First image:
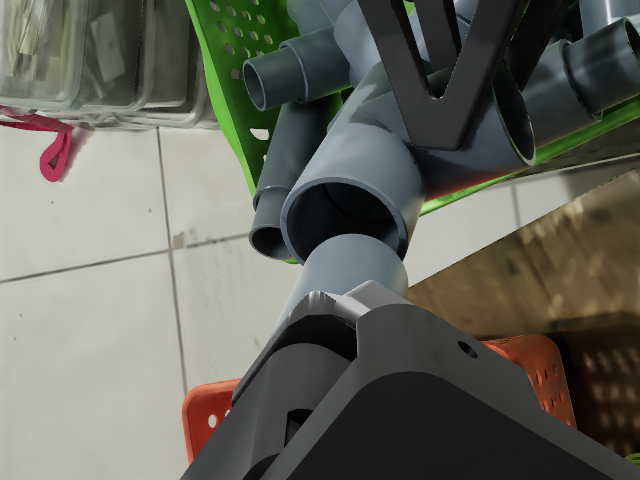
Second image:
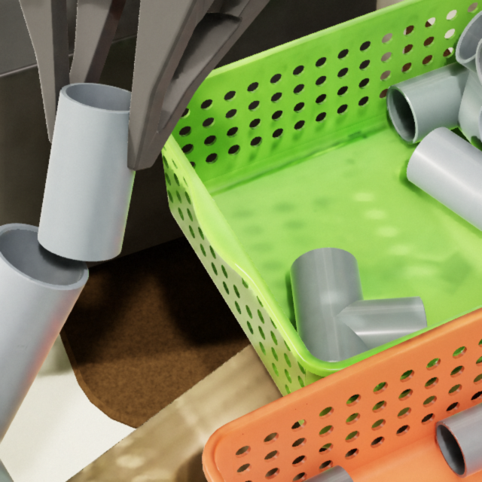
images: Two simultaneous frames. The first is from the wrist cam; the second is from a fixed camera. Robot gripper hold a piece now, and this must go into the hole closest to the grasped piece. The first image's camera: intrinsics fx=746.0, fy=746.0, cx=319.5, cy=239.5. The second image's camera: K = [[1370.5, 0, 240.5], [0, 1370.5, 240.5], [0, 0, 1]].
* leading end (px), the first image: (354,284)
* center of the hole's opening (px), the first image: (342,233)
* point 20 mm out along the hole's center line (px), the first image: (322,274)
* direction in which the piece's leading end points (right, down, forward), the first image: [0.15, -0.33, 0.93]
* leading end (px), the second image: (79,243)
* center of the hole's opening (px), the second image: (40,255)
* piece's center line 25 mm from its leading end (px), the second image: (90,180)
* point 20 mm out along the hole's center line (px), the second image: (63,211)
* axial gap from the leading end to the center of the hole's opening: 7.2 mm
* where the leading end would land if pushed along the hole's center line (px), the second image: (71,258)
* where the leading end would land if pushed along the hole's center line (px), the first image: (360,269)
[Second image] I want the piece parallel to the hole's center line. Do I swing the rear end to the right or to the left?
right
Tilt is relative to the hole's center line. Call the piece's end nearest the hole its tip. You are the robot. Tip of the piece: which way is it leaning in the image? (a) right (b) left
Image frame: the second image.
a
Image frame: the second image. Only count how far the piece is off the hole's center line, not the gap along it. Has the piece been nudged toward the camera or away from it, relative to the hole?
Away from it
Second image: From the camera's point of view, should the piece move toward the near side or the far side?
Toward the near side.
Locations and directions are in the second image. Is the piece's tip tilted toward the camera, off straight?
Yes.
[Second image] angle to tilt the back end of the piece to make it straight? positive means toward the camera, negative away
+4.6°
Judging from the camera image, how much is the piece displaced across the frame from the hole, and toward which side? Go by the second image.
10.4 mm toward the right
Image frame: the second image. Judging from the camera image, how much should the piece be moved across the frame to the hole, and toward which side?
10.4 mm toward the left
